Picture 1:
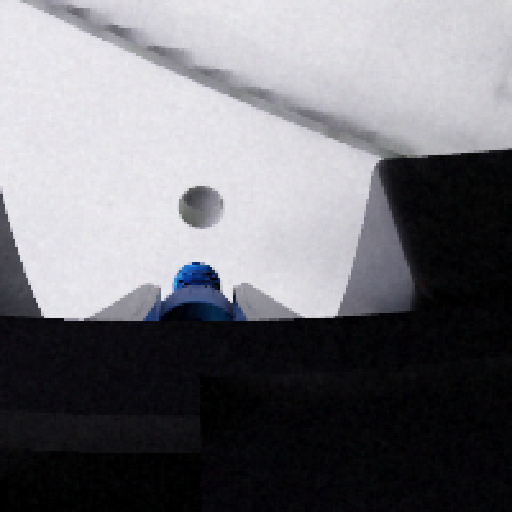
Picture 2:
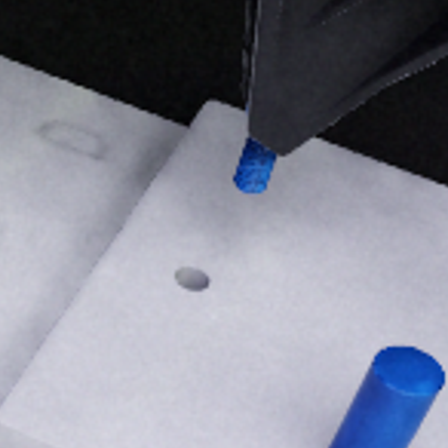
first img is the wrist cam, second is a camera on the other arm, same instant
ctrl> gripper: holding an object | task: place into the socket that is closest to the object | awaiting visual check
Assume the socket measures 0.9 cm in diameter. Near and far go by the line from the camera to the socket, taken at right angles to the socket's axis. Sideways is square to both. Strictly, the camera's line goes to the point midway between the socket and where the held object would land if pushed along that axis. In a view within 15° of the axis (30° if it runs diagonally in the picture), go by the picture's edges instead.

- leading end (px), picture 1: (197, 283)
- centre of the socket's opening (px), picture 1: (201, 207)
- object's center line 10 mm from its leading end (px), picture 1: (196, 301)
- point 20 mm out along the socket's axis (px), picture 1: (200, 236)
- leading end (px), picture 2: (249, 184)
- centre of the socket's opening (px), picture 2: (192, 278)
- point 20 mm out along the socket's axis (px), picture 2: (214, 218)
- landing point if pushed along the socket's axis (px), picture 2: (211, 281)
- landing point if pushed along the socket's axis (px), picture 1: (199, 230)
